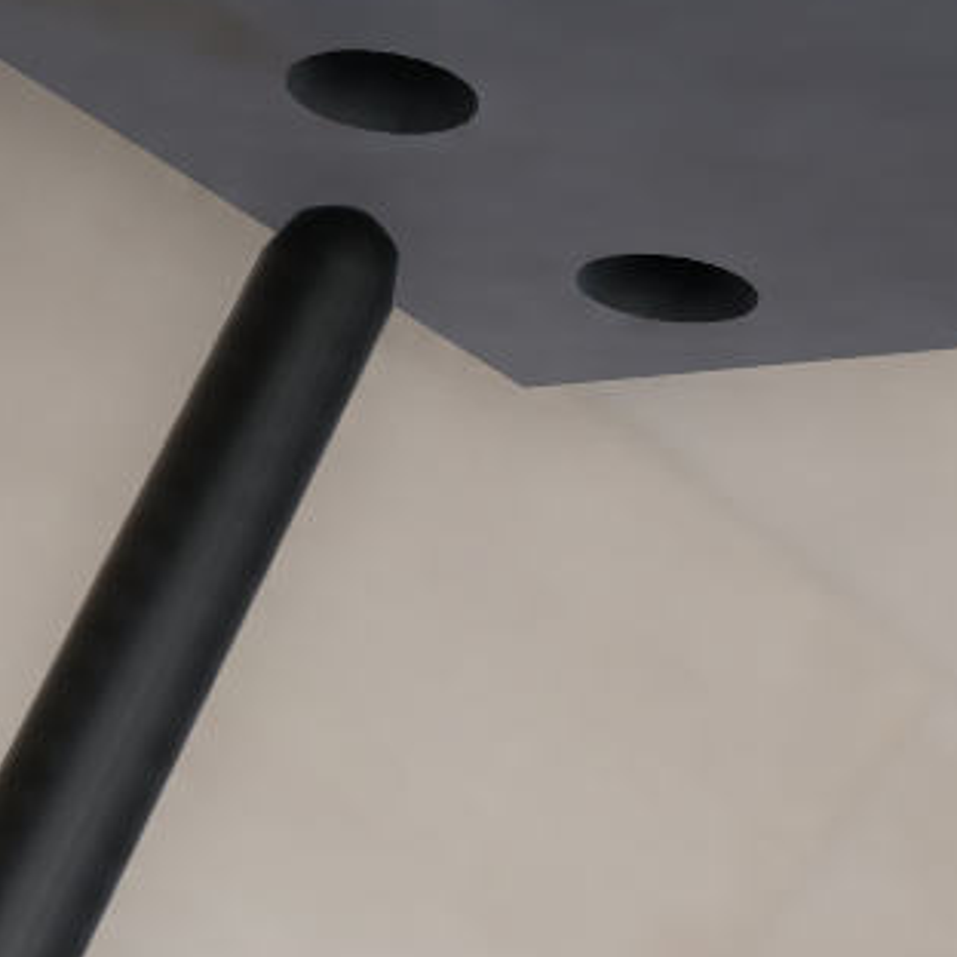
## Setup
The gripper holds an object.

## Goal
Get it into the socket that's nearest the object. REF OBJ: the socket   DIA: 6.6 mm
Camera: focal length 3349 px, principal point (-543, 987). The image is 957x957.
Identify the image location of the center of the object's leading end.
(355, 219)
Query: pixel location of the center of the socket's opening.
(380, 93)
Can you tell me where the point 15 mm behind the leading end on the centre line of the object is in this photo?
(168, 603)
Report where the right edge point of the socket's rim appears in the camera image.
(479, 109)
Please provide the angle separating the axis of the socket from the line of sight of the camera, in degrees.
66
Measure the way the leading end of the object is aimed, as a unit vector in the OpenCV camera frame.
[0.45, -0.89, 0.10]
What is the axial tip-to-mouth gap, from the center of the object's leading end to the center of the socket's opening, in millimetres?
4.6
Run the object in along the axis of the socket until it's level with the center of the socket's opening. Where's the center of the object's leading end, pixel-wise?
(384, 92)
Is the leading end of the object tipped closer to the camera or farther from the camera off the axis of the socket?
farther
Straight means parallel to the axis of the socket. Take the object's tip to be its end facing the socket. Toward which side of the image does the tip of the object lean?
Right
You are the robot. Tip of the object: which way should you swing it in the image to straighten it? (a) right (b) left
b
